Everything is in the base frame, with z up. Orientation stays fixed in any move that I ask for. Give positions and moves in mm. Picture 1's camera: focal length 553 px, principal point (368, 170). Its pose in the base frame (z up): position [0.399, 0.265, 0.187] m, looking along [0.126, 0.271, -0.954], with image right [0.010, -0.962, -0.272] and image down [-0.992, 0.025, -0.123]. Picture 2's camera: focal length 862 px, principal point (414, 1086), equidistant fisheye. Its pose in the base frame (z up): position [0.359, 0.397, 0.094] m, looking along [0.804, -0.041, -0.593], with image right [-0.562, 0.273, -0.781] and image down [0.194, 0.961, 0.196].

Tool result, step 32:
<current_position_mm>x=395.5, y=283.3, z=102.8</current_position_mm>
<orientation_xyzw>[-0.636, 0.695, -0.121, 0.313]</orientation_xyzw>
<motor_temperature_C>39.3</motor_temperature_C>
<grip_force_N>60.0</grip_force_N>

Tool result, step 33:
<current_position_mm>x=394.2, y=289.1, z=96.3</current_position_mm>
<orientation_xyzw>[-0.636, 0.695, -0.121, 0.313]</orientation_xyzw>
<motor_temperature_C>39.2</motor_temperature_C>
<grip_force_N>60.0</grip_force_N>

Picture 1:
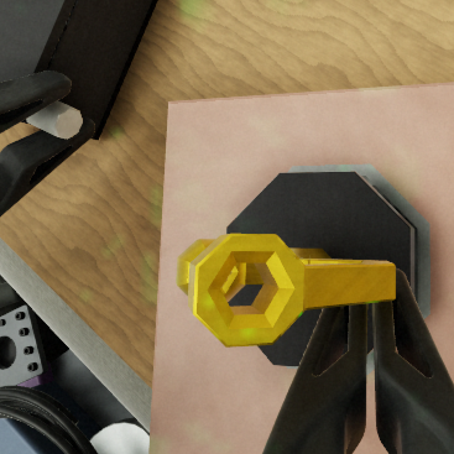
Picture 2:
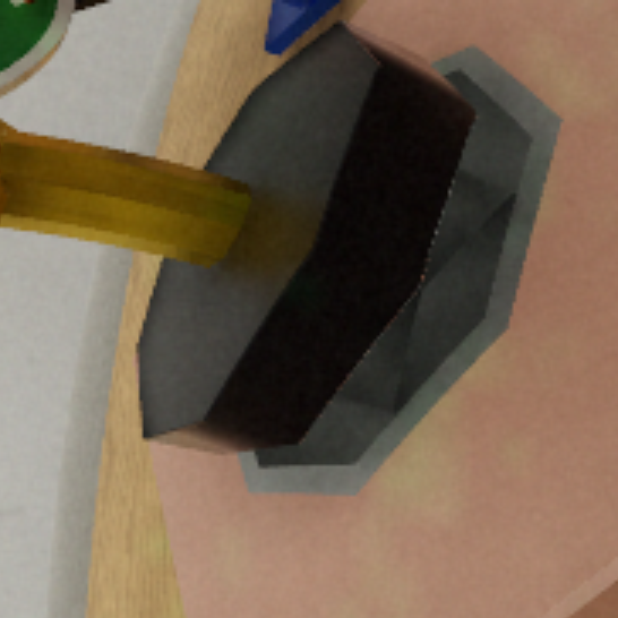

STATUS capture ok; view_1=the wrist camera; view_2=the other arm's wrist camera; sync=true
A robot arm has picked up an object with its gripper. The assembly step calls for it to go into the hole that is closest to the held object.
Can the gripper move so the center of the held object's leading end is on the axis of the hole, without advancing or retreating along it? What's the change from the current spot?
x=-0.1, y=0.3, z=0.0
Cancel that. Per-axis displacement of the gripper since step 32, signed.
x=-1.3, y=5.8, z=-6.5
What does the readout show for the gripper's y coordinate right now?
289.1 mm
